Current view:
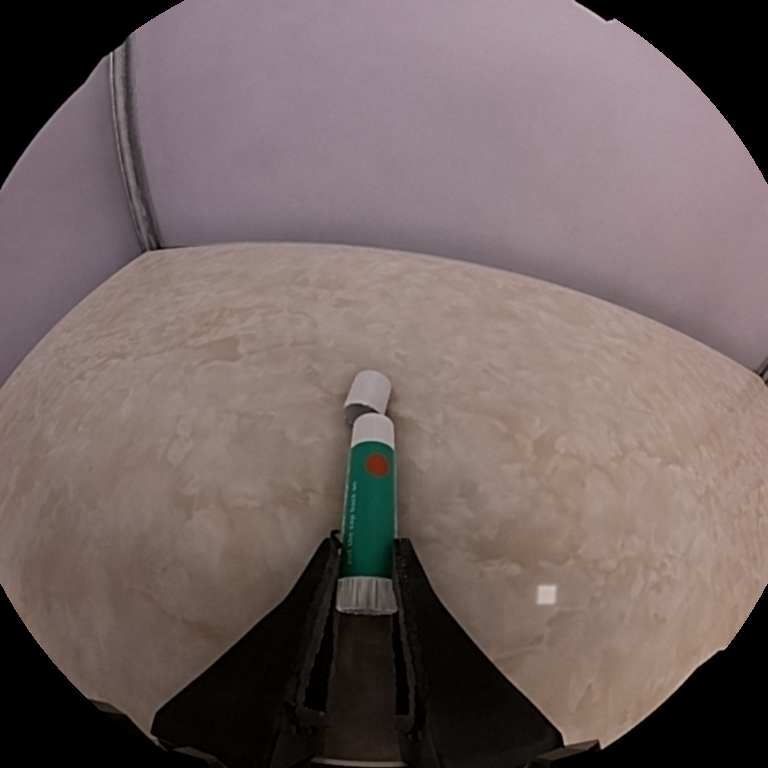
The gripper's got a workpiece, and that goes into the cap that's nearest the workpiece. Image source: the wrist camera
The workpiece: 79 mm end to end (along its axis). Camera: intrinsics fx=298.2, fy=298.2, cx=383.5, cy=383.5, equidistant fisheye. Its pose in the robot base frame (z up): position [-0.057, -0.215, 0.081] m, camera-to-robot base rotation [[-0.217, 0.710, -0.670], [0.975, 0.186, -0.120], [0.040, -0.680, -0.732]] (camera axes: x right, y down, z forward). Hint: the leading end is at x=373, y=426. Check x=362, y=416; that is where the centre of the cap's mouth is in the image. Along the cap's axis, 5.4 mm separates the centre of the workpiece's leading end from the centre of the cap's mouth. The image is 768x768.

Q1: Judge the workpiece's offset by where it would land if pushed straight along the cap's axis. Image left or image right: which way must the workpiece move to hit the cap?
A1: Image left

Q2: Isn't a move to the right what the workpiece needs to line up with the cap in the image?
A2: No

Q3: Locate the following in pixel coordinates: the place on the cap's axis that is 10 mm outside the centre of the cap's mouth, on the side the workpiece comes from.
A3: x=356, y=433

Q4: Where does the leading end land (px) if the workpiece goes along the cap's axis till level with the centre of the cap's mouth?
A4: x=376, y=417

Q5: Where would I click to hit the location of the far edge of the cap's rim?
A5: x=359, y=426

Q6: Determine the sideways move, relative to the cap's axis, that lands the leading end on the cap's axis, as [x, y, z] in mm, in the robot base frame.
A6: [0.0, -6.9, -1.7]

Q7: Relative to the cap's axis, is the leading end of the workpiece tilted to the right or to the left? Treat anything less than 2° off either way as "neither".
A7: left

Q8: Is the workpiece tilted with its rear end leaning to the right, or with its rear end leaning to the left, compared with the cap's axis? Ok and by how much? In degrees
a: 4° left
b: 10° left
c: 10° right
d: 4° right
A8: c

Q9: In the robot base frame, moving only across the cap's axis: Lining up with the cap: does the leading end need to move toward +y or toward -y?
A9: -y

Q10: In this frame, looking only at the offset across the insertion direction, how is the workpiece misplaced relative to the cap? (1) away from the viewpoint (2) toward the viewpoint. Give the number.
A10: 2

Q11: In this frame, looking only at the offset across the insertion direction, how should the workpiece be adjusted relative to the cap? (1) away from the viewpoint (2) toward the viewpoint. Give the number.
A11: 1

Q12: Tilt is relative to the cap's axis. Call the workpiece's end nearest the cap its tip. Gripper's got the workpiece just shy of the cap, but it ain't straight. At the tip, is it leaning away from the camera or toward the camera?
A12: Away

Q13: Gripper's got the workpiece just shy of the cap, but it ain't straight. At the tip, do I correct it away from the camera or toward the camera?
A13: Toward

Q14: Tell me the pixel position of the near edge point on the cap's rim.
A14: x=365, y=404

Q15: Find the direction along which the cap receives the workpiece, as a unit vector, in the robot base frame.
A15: [-1.00, 0.00, 0.00]

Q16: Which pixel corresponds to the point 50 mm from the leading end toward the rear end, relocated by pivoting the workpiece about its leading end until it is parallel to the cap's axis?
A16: x=341, y=532

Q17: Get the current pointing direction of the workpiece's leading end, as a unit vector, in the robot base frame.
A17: [-0.97, -0.20, -0.12]

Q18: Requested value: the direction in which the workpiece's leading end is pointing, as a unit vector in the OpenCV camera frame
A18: [0.01, -0.64, 0.77]

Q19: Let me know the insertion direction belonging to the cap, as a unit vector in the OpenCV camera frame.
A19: [0.22, -0.71, 0.67]

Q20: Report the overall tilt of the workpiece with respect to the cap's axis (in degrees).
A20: 14°
